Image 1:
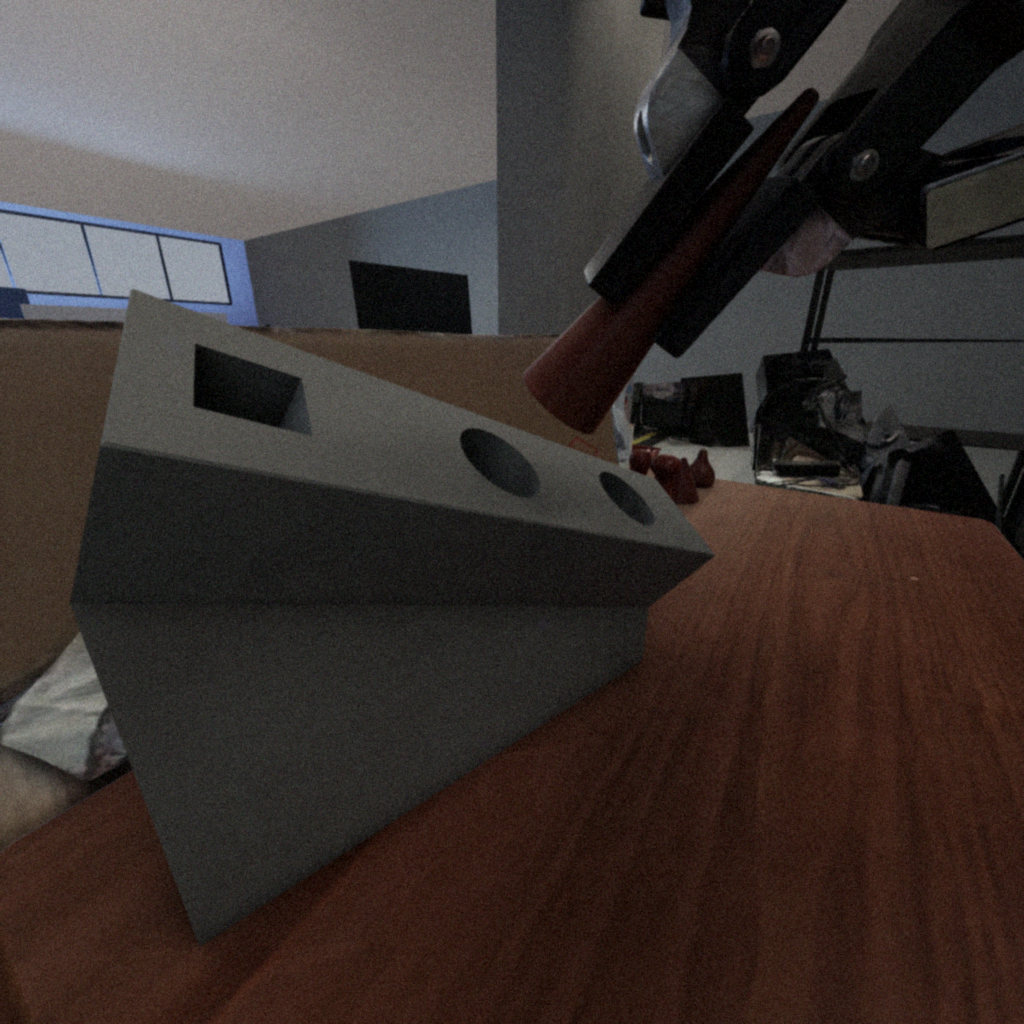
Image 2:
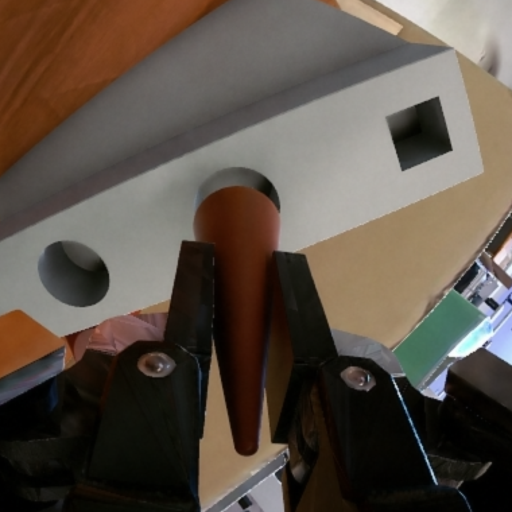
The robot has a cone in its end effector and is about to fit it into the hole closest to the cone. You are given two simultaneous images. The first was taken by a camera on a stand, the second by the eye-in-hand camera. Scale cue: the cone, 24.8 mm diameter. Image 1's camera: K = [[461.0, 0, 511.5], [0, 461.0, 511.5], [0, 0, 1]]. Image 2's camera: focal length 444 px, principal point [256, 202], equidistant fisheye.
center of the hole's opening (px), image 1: [501, 461]
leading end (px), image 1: [559, 402]
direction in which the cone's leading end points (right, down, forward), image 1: [-0.58, 0.65, 0.50]
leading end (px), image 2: [237, 227]
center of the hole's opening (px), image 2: [237, 208]
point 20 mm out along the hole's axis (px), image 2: [238, 234]
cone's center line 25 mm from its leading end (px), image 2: [238, 271]
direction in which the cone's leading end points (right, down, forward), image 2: [-0.05, -0.35, 0.93]
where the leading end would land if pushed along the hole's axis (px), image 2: [235, 193]
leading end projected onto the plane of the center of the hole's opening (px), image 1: [503, 471]

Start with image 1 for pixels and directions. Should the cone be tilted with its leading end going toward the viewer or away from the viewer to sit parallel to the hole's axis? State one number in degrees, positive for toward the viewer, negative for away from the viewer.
1

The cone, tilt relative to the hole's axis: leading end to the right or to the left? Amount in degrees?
0°

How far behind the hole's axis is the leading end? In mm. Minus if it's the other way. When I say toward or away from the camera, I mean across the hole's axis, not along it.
-4.8

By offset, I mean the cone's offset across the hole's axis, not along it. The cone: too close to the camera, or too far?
Too close

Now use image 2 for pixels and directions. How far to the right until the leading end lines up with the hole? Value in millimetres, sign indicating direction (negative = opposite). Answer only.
0.2
